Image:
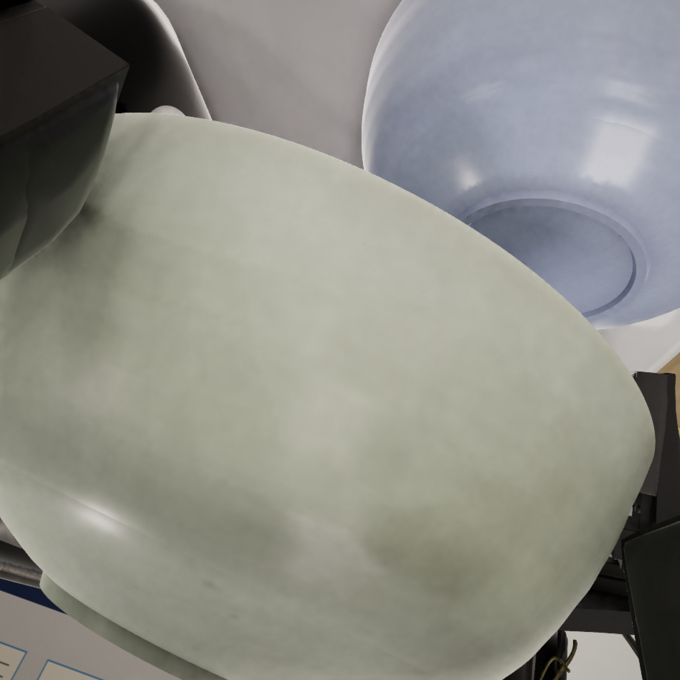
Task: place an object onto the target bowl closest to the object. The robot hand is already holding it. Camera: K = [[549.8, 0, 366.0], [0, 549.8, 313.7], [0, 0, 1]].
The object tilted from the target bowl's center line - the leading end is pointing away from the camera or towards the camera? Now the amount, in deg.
Towards, 3°
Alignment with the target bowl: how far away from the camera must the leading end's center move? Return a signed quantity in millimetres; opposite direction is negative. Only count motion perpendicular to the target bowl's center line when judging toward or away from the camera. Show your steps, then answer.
Leading end at (324, 366), target bowl at (538, 270)
Gap along the axis ≈ 50.7 mm
Pushed straight on, it lands at (385, 204)
Its miss has a component of 28.7 px towards the camera
Scale that way ≈ 2.5 px/mm
Offset = 28.7 / 2.5 = 11.5 mm
Final answer: 11.5
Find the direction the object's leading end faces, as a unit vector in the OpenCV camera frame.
[0.40, -0.80, 0.45]
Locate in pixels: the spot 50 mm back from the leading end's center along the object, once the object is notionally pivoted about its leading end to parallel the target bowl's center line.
(229, 614)
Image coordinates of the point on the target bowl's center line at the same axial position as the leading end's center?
(510, 441)
